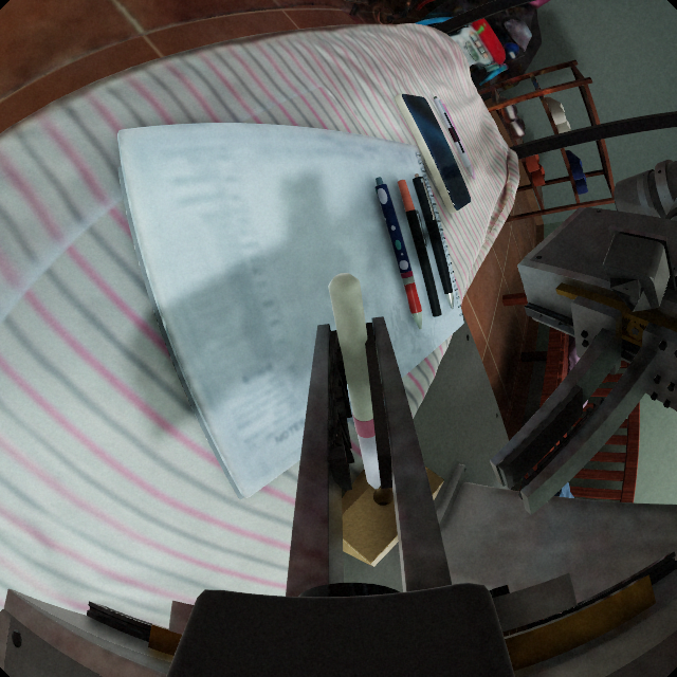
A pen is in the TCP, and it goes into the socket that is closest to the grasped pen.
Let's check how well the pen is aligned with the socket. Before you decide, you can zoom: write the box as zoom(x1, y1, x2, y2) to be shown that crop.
zoom(310, 430, 420, 540)
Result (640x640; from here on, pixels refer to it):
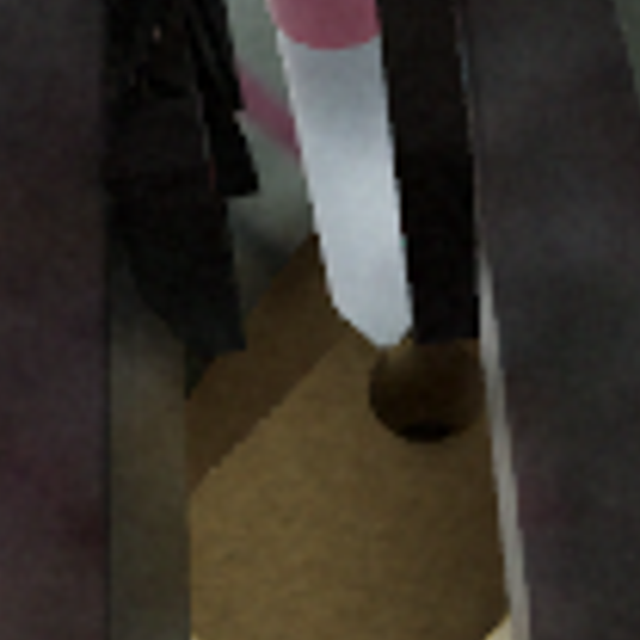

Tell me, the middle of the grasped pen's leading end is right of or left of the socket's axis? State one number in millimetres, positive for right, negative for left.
-3.5

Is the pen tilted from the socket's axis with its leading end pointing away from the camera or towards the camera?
Towards

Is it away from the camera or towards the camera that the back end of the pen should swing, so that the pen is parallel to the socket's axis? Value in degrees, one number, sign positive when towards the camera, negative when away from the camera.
7

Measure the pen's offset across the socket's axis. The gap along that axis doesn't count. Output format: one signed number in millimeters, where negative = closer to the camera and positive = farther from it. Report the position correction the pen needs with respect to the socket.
-5.7

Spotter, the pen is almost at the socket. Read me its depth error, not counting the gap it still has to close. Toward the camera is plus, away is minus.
-5.7 mm

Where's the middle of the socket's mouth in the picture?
(428, 389)

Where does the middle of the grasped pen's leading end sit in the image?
(386, 333)

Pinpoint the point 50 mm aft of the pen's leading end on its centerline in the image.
(348, 80)

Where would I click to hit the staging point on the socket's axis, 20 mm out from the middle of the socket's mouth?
(425, 333)

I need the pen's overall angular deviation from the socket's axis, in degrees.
7°
